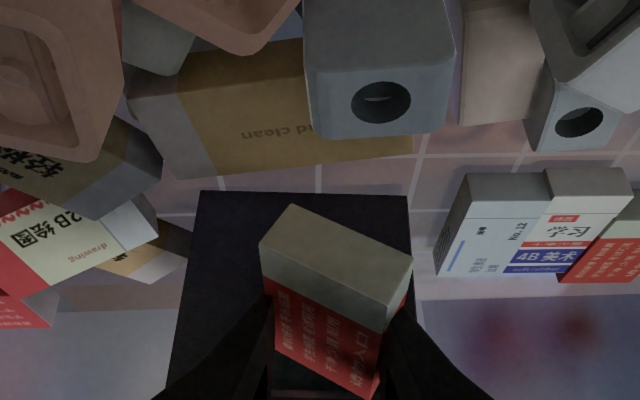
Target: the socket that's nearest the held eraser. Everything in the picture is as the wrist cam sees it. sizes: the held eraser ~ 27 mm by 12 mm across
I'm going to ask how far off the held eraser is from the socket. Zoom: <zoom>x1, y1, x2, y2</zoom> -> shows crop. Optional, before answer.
<zoom>210, 180, 430, 400</zoom>
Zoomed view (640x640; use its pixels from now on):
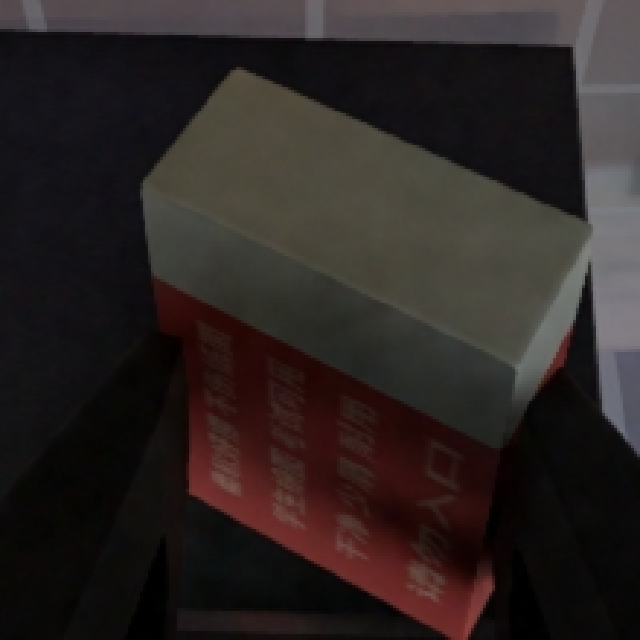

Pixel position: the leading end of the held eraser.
(351, 507)

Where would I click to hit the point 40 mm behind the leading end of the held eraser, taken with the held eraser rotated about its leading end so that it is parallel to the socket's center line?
(370, 306)

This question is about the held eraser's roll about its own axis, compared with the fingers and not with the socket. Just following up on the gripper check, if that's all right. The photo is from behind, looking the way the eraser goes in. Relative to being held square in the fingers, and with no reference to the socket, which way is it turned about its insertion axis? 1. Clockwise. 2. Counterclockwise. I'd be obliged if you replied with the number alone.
1

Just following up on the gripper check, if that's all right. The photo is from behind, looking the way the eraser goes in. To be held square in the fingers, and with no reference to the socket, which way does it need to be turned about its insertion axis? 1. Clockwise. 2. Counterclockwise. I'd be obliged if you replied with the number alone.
2

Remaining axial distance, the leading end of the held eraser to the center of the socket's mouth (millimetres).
4 mm

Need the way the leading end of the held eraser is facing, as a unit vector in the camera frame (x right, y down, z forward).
[0.00, 0.65, 0.76]

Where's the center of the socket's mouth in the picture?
(341, 523)

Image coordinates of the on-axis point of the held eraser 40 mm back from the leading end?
(364, 239)

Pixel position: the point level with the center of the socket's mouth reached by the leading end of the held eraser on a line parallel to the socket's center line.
(350, 522)

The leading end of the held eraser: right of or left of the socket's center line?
Right

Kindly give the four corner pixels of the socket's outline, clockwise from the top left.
(173, 434), (511, 444), (519, 618), (160, 608)

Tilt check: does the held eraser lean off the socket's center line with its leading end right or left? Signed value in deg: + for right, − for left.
+1

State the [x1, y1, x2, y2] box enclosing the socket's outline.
[160, 434, 519, 618]

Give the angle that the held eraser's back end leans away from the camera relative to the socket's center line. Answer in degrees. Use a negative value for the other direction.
+7

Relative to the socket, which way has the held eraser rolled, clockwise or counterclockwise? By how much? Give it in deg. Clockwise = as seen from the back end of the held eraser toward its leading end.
Clockwise, 28 deg

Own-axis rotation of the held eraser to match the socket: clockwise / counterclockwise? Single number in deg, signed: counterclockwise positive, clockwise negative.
+28

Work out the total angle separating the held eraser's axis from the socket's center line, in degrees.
7 deg
